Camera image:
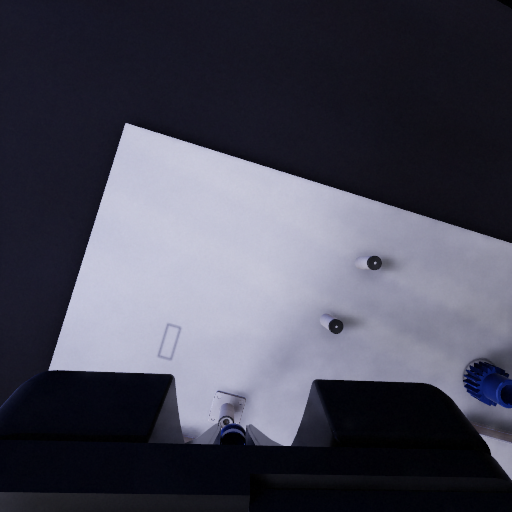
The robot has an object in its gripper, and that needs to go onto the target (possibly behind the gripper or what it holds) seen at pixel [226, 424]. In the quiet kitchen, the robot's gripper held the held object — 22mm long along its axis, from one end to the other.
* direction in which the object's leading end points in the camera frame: [-0.07, 0.29, 0.95]
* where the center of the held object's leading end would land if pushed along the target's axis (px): (233, 425)
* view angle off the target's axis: 27°
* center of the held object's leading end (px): (232, 439)
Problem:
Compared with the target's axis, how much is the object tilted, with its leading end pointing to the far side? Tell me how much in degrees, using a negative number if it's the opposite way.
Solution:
+16
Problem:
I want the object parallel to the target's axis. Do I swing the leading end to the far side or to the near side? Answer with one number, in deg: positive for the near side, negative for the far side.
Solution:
+16
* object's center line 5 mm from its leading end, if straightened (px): (232, 445)
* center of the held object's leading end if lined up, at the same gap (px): (225, 438)
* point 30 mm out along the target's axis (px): (223, 461)
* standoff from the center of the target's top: 12.9 mm
